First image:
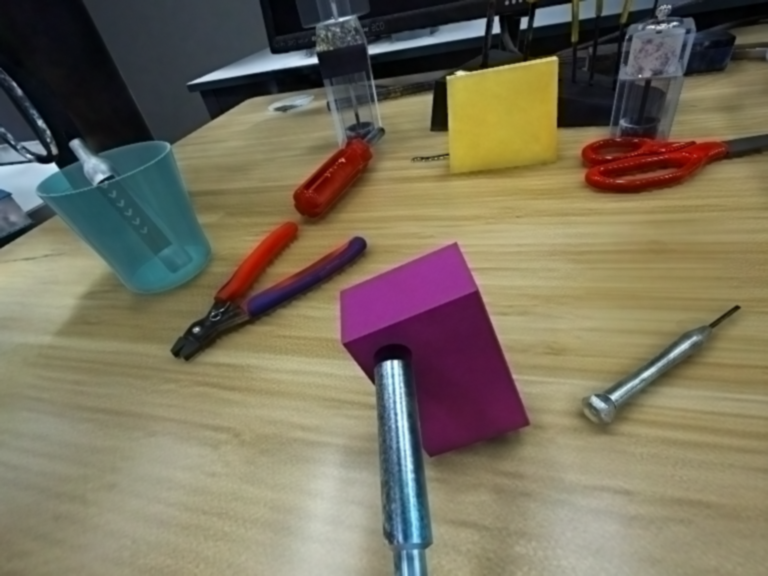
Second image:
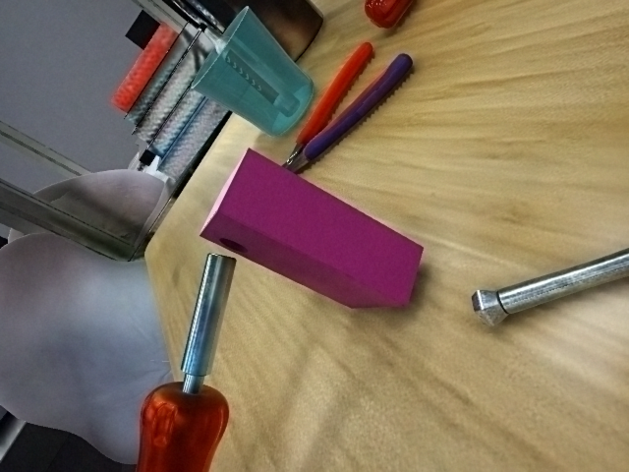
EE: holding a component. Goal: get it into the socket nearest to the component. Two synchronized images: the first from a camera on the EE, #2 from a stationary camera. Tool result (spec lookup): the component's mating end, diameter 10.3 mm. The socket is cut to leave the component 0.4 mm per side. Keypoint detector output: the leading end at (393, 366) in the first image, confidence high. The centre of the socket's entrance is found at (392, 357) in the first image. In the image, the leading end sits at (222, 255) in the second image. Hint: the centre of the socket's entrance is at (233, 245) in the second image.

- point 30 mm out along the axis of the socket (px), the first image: (408, 459)
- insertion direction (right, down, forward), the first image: [-0.10, -0.61, 0.78]
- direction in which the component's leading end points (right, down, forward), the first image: [-0.06, -0.80, 0.59]
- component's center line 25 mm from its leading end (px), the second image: (206, 326)
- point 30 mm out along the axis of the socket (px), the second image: (196, 324)
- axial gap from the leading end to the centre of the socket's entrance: 5.2 mm
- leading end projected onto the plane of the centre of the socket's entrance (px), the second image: (228, 242)
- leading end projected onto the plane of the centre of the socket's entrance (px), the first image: (391, 352)
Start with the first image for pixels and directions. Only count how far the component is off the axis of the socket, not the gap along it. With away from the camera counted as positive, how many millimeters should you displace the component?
2.1 mm
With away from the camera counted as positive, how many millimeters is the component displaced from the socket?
-2.1 mm
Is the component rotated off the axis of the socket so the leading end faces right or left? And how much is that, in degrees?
right, 4 deg
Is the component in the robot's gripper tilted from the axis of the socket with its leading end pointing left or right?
right
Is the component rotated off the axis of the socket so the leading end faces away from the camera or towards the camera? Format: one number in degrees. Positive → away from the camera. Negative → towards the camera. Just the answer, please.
-15
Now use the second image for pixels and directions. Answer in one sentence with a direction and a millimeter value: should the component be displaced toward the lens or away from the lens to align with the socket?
It should be displaced 0.7 mm away from the lens.
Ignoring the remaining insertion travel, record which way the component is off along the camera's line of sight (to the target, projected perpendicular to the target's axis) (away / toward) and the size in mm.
Toward, 0.7 mm
